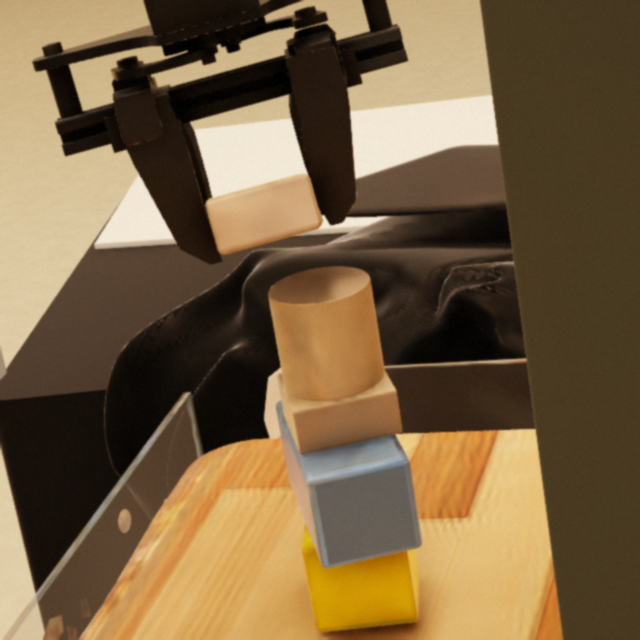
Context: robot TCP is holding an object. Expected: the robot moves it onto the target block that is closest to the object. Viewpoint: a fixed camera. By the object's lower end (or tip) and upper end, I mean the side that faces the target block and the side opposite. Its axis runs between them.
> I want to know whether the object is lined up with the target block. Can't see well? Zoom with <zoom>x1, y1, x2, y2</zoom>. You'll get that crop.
<zoom>130, 120, 430, 420</zoom>
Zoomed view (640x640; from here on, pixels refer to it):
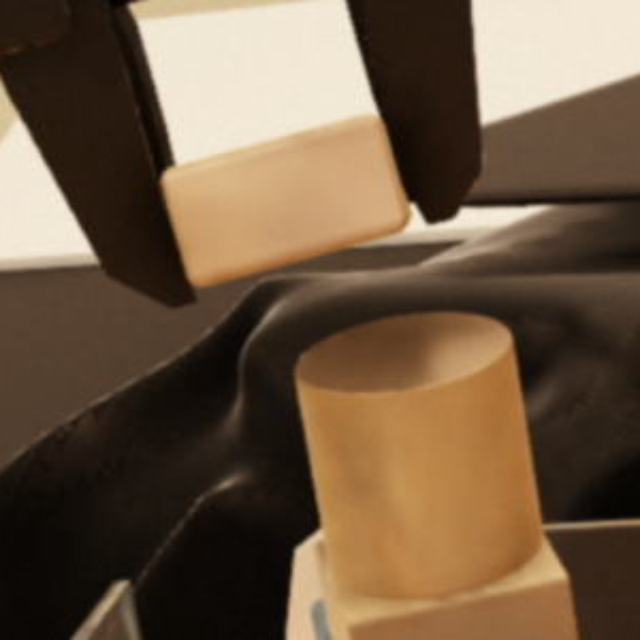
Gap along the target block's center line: 12 mm
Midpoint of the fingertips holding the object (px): (304, 237)
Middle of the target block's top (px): (402, 351)

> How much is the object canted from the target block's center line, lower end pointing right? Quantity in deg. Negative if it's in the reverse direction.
6

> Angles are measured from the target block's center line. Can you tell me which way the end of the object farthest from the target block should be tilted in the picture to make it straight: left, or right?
Right
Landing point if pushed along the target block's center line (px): (323, 339)

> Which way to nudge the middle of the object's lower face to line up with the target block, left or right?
Right

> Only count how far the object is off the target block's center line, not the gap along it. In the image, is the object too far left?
Yes
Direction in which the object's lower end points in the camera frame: [0.27, 0.96, 0.06]
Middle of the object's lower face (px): (308, 255)

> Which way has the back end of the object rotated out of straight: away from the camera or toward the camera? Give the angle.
Away from the camera, 18°

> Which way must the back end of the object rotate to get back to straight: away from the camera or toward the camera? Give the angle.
Toward the camera, 18°
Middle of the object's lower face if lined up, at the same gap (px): (388, 265)

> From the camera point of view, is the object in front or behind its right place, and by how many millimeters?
Behind, 10 mm

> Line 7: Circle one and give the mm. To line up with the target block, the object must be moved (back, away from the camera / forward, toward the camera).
Forward, toward the camera, 10 mm
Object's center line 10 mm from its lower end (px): (288, 183)
